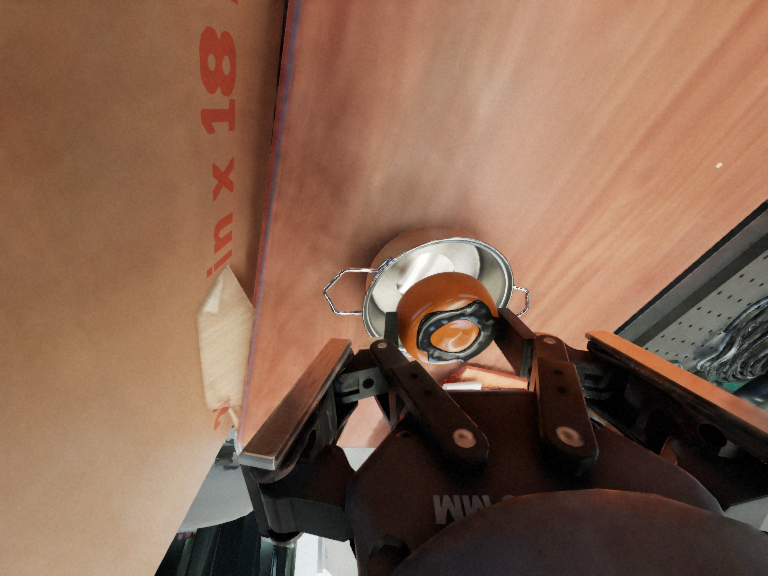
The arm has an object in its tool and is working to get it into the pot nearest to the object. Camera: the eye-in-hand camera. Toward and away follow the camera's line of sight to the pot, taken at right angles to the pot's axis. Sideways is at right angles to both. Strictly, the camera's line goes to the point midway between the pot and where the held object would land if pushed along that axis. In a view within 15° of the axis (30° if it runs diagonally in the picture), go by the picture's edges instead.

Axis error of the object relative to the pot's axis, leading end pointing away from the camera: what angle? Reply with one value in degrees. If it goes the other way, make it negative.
+1
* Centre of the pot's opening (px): (438, 307)
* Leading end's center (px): (439, 307)
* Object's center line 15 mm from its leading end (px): (447, 323)
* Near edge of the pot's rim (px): (412, 250)
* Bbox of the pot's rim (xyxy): [364, 240, 510, 355]
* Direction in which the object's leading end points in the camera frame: [-0.15, -0.60, 0.79]
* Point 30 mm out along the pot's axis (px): (455, 343)

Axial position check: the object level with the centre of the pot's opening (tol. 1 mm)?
Yes
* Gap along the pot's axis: 0 mm
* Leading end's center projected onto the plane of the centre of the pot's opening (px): (439, 307)
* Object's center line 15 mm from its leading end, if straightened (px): (447, 324)
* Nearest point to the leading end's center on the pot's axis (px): (438, 307)
